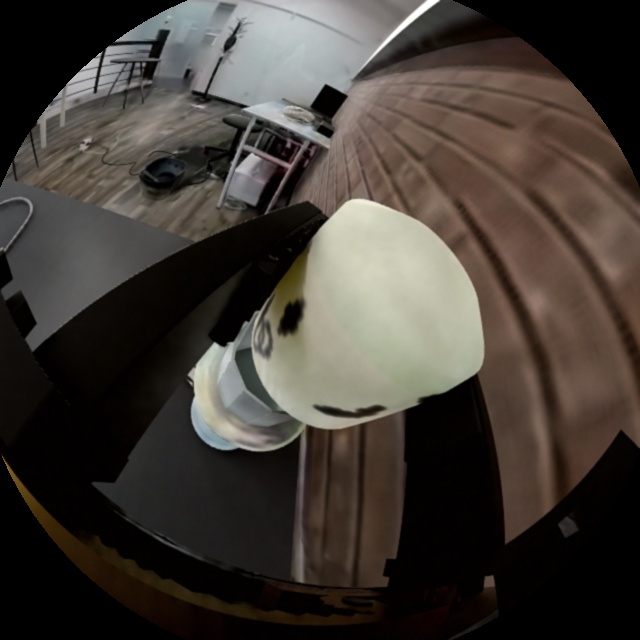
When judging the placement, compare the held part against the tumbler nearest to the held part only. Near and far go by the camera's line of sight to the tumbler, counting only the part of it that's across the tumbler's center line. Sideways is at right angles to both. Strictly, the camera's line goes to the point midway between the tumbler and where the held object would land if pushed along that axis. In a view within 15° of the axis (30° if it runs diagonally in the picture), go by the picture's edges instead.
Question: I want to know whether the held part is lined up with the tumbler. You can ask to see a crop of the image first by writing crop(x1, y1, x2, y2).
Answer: crop(100, 140, 490, 530)
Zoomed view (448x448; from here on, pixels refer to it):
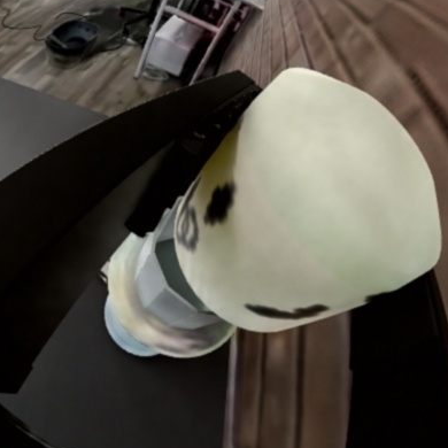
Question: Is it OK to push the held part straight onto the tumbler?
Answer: Not yet. Shift the held part 8.3 mm up in the image and 2.0 mm toward the camera. Then slide it straight on.
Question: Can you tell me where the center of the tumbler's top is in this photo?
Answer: [217, 250]
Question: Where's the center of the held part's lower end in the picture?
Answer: [260, 243]
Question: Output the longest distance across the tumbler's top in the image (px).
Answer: 132
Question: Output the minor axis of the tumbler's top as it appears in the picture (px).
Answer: 112
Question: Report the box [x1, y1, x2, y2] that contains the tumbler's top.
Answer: [151, 192, 273, 316]
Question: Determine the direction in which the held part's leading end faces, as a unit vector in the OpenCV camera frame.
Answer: [-0.50, 0.48, 0.72]
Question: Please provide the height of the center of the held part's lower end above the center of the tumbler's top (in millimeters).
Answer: 23.1
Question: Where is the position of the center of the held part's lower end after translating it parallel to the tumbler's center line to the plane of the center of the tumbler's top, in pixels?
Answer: [232, 262]
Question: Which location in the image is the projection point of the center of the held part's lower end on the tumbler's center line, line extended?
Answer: [243, 227]
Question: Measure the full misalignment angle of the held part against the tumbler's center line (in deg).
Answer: 1
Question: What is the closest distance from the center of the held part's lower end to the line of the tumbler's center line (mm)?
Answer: 8.5
